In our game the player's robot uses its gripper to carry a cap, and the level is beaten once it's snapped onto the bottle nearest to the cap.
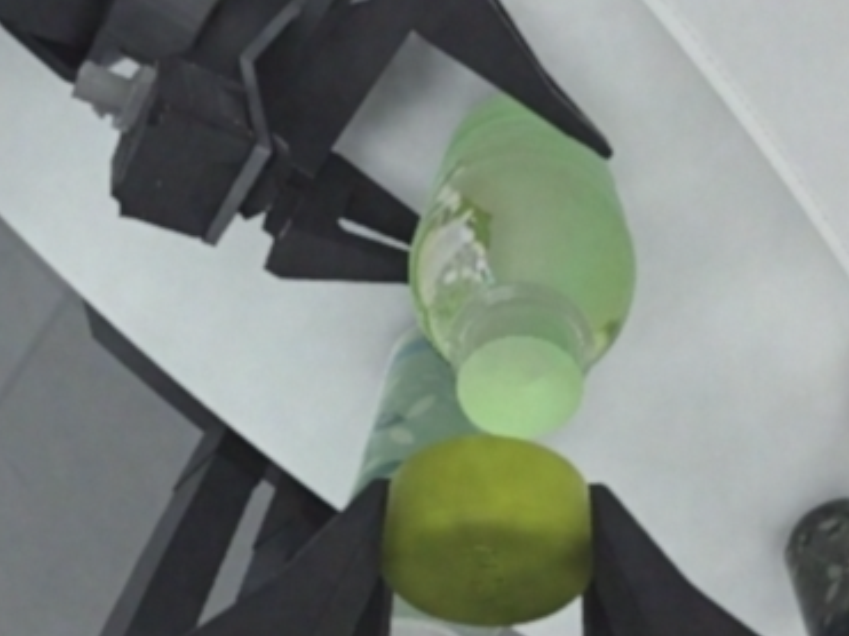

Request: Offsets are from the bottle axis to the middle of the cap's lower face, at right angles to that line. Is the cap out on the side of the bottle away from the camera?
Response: No
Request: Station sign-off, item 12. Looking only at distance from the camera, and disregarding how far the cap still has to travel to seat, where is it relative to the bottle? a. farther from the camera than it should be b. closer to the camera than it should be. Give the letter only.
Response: b
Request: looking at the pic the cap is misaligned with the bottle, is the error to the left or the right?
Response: to the left
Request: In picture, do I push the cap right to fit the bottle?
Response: Yes
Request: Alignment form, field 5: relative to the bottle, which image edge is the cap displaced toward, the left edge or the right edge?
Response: Left edge
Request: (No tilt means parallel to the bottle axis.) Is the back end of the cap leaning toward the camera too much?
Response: No
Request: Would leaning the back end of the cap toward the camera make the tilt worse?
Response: No
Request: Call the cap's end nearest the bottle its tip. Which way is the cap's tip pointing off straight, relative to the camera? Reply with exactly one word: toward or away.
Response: toward
